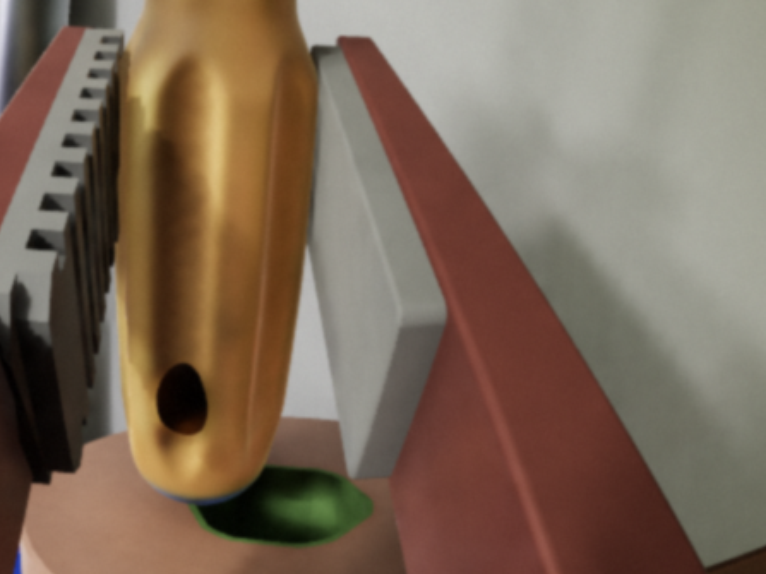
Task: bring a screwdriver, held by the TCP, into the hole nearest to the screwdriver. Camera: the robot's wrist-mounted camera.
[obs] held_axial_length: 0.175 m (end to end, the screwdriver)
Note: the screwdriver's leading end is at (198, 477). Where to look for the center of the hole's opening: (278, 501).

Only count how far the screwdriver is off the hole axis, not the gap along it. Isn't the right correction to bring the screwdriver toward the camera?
Yes
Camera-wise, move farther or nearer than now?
Nearer
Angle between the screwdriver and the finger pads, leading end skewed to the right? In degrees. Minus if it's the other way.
-1
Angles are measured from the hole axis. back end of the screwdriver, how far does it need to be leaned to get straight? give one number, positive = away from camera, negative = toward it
+17°
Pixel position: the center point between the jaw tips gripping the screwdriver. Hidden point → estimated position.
(214, 114)
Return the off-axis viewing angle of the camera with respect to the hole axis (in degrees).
62 degrees
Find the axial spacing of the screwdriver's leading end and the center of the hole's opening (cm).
0.2 cm
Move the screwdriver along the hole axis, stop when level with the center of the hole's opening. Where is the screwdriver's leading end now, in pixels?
(197, 489)
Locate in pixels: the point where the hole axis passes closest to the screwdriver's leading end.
(279, 488)
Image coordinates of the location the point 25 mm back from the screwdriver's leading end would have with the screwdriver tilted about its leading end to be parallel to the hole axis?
(203, 296)
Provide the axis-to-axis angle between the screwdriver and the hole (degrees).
17 degrees
